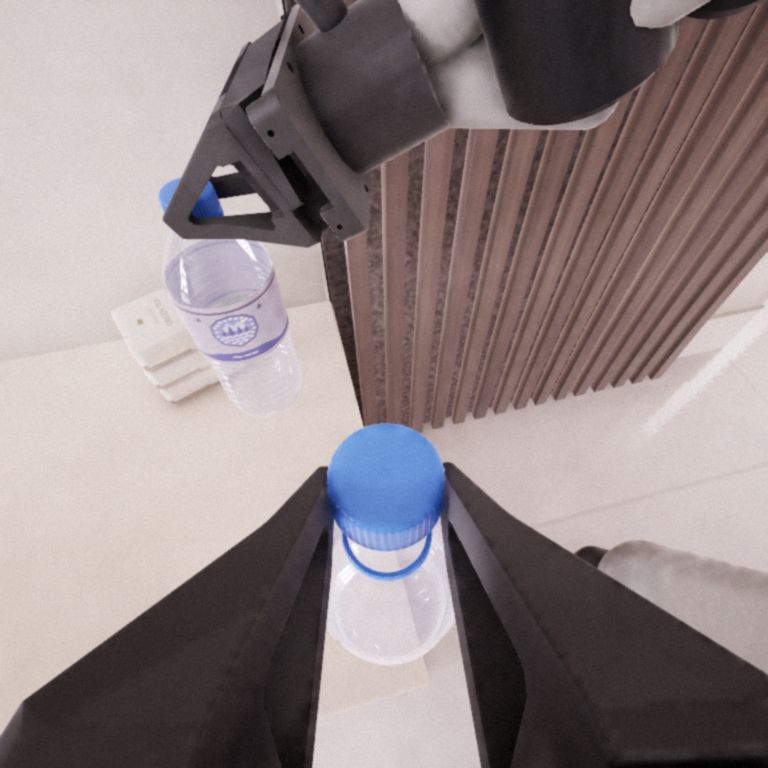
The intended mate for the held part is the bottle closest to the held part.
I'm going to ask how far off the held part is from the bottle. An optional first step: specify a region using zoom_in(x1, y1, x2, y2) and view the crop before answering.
zoom_in(320, 400, 520, 600)
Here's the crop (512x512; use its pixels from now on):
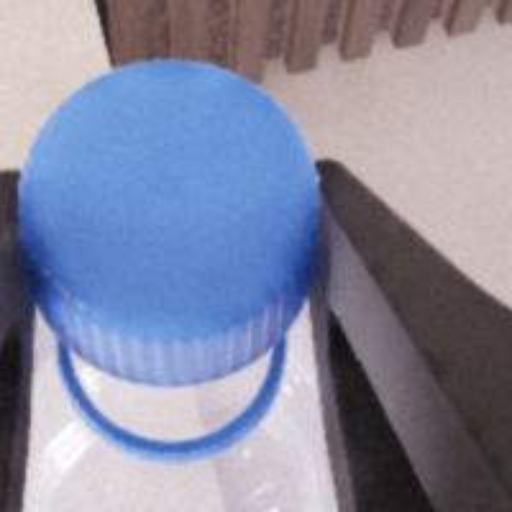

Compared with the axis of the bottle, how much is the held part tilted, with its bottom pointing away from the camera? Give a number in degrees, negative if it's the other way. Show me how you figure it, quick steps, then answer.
If it were straight, the held part would be seen about 20° from end-on
It's seen about 22° from end-on
Its rear end leans 22 - 20 = 2° away from the camera, so its bottom points towards the camera
Answer: -2

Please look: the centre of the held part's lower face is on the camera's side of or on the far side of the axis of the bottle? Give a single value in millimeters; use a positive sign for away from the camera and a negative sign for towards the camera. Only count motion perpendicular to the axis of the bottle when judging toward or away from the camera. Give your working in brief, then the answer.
Bottom at [170, 240], bottle at [170, 306]
Gap along the axis ≈ 22.6 mm
Pushed straight on, it lands at [171, 308]
Its miss has a component of 1.2 px towards the camera
Scale that way ≈ 8.43 px/mm
Offset = 1.2 / 8.43 = 0.1 mm
Answer: -0.1
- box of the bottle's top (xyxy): [64, 206, 277, 419]
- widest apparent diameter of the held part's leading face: 290 px
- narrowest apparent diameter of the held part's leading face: 276 px
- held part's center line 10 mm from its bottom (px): [168, 198]
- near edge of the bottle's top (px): [173, 421]
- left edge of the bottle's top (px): [62, 309]
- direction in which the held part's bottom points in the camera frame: [0.02, 0.60, 0.80]
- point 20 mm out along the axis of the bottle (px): [169, 247]
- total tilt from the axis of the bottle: 2°
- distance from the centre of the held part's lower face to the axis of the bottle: 0.2 mm
